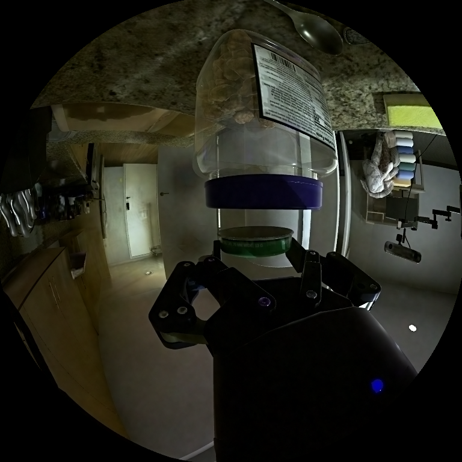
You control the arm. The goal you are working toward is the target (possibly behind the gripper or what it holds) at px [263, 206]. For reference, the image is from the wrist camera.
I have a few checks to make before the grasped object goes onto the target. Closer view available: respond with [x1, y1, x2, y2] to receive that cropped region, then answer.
[150, 90, 370, 310]
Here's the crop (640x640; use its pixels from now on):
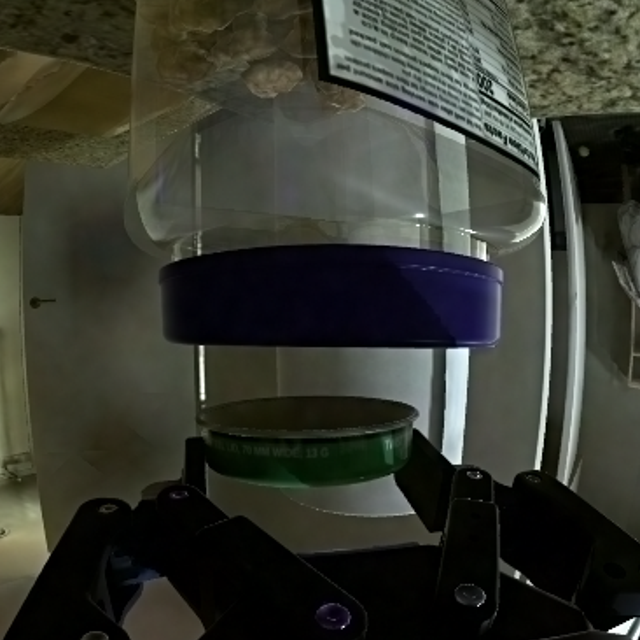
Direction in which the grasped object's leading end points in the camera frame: [-0.04, -0.99, -0.15]
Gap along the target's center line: 22.9 mm
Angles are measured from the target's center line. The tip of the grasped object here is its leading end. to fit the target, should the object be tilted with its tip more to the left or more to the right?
right
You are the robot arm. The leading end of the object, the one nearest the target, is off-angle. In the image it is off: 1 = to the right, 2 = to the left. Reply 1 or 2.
2
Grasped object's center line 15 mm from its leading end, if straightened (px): x=306, y=452
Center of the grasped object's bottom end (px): x=306, y=409
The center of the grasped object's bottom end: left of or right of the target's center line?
Left
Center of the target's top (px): x=331, y=339
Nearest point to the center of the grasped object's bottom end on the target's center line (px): x=330, y=405
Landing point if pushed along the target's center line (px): x=307, y=340
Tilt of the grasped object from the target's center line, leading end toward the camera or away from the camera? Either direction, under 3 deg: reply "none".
none
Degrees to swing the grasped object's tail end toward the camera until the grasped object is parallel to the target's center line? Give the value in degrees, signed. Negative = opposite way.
-1
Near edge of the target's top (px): x=337, y=348
